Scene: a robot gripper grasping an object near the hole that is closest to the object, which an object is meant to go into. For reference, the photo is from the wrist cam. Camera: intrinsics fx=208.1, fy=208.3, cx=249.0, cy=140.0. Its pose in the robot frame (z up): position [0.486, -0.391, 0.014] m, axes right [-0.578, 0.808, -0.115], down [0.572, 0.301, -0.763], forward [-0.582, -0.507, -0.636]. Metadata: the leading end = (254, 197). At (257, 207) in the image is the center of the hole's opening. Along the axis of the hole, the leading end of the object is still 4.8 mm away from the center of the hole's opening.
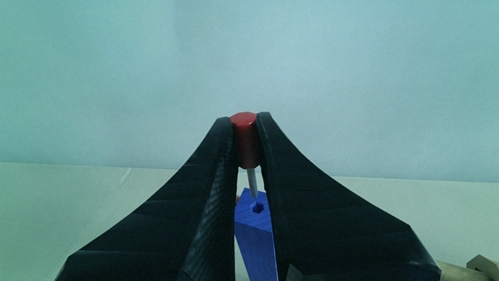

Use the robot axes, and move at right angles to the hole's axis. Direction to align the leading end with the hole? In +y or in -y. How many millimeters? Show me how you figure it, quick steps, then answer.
Move right ≈ 0.4 mm, along [-0.67, 0.74, 0.00]
Move away from the camera ≈ -3.5 mm, along [-0.74, -0.67, 0.00]
y: 0.4 × 0.74 + -3.5 × -0.67 = 2.6 mm
Answer: 2.6 mm +y
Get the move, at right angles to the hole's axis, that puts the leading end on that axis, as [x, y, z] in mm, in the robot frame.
[2.3, 2.6, 0.0]
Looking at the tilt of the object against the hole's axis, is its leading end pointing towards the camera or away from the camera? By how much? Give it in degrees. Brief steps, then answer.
If it were straight, the object would be seen about 35° from end-on
It's seen about 44° from end-on
Its tail end leans 44 - 35 = 9° away from the camera, so its leading end points towards the camera
Answer: 9° towards
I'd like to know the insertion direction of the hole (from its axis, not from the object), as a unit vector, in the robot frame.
[0.00, 0.00, -1.00]
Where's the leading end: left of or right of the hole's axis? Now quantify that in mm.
0.4 mm left
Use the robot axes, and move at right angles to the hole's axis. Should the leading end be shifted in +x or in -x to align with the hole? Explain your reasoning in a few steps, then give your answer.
Move right ≈ 0.4 mm, along [-0.67, 0.74, 0.00]
Move away from the camera ≈ -3.5 mm, along [-0.74, -0.67, 0.00]
x: 0.4 × -0.67 + -3.5 × -0.74 = 2.3 mm
Answer: +x
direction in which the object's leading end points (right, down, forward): [0.12, 0.86, 0.50]
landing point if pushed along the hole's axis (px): (255, 202)
